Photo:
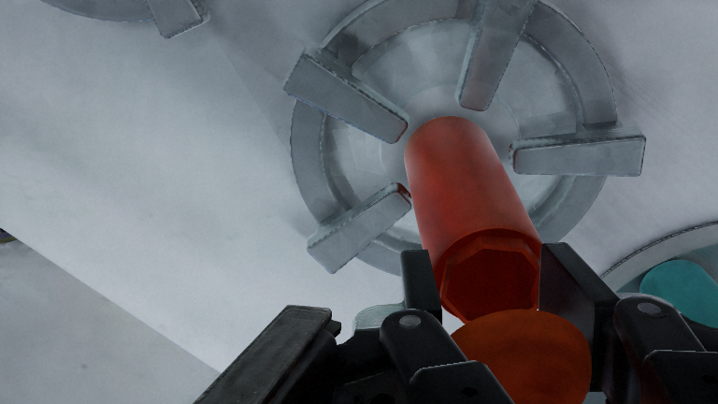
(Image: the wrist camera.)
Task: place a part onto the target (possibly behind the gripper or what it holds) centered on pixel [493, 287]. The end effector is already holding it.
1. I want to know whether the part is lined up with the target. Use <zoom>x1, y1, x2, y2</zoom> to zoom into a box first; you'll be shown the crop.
<zoom>370, 104, 670, 404</zoom>
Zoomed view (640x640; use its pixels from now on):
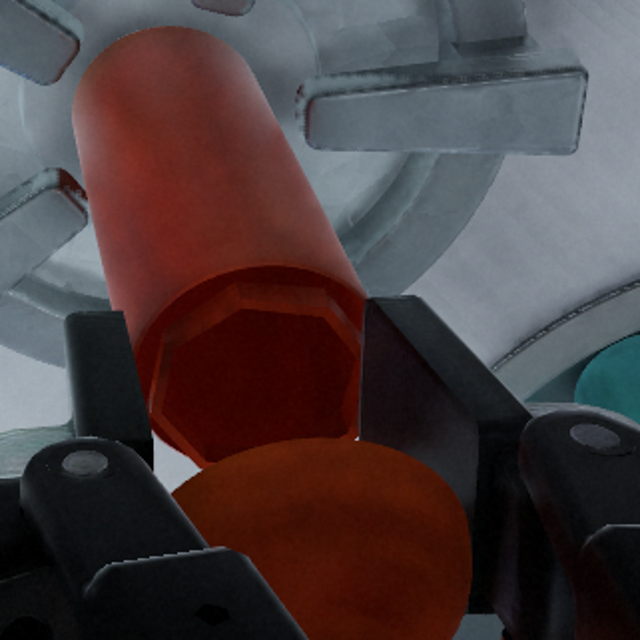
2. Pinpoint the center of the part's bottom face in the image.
[297, 560]
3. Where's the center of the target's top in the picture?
[263, 391]
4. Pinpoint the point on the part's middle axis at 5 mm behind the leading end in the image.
[307, 597]
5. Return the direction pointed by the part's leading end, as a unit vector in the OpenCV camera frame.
[0.00, -0.53, 0.85]
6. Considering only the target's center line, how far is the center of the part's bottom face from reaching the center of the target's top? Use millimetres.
35 mm
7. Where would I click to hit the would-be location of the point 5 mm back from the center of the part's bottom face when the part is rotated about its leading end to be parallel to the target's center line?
[305, 595]
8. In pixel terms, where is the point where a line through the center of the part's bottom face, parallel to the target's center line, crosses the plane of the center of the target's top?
[251, 366]
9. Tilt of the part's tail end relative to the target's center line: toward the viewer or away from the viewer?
away
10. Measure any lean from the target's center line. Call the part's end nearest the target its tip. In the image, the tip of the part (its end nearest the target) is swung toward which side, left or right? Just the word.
left
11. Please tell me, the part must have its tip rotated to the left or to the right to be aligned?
To the right.
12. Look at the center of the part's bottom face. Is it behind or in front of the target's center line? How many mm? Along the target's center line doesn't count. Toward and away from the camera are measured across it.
in front, 4 mm
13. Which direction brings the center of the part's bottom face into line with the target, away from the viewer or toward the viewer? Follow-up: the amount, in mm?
away, 4 mm
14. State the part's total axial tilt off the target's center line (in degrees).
4 degrees
